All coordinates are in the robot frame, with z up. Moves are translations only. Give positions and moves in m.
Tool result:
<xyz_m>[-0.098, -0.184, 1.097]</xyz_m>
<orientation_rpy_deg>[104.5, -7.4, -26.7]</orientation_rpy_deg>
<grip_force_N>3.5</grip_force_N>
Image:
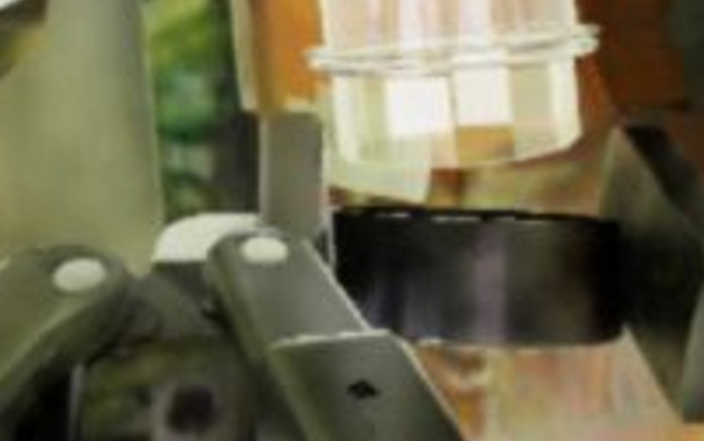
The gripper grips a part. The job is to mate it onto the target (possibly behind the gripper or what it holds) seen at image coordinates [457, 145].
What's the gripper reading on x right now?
-0.098
